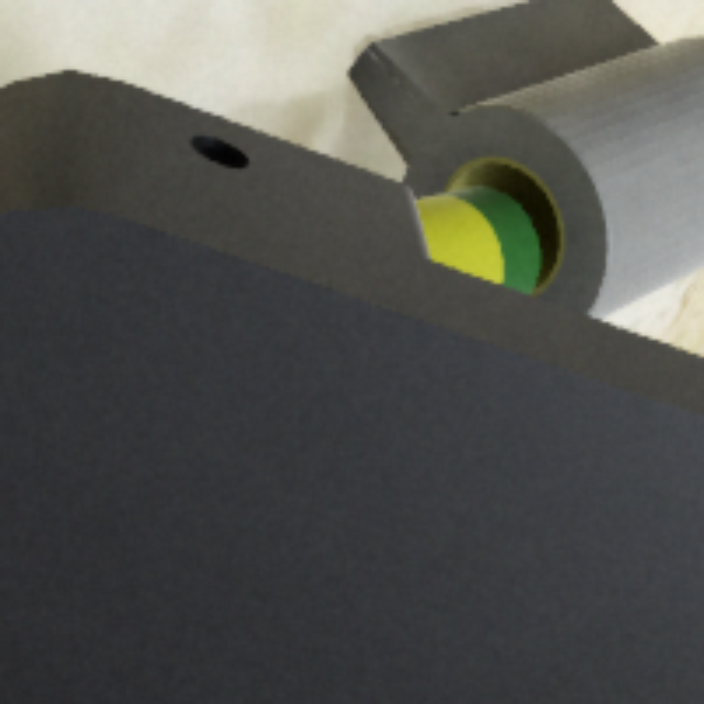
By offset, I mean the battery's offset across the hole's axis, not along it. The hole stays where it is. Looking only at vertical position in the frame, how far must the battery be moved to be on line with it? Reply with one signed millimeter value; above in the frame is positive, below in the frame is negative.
+1.5 mm

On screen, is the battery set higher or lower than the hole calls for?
lower

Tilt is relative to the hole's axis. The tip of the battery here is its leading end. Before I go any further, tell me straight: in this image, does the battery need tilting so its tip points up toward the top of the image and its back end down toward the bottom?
Yes

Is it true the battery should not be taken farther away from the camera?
No

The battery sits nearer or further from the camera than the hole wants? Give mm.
Nearer, 1.8 mm.
